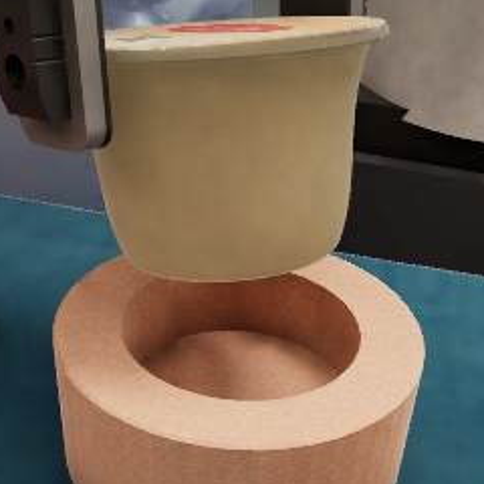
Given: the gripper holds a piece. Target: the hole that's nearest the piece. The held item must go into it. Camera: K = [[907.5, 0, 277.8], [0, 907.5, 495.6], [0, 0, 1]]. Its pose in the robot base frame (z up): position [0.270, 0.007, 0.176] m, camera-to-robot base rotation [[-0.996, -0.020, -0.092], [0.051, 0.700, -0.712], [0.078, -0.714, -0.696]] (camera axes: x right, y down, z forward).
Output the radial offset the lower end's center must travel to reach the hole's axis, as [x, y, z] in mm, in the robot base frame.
[-3.1, 5.0, 0.0]

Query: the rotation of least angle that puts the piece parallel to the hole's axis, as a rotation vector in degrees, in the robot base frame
[-14, -7, 0]

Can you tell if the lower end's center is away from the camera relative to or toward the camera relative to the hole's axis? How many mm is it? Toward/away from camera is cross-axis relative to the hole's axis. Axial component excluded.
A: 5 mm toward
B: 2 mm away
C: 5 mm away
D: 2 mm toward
C

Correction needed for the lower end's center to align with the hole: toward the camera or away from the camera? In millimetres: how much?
Toward, 5 mm

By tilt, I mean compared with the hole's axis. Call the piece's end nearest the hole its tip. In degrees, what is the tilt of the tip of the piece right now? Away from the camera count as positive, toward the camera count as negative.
-14°

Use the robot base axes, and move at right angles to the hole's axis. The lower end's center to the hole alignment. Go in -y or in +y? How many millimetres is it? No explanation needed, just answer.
+y, 5 mm

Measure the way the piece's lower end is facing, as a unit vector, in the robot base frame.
[-0.12, 0.24, -0.96]

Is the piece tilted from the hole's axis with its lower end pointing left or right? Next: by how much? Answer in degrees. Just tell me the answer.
Right, 7°

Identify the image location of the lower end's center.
(232,251)

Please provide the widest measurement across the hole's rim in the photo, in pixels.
241 px

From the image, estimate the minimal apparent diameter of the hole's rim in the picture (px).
136 px

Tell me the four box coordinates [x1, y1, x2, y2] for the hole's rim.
[119, 263, 360, 401]

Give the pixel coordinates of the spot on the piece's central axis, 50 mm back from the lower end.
(214,30)

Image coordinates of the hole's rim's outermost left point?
(120,318)

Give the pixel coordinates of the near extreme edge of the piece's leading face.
(226,283)

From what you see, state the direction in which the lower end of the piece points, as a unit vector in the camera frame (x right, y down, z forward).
[0.05, 0.86, 0.51]

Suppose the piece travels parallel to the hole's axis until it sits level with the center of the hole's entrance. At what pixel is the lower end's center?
(229,314)

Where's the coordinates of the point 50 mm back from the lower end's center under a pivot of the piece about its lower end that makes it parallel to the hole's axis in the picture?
(242,41)

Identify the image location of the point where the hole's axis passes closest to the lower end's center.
(245,261)
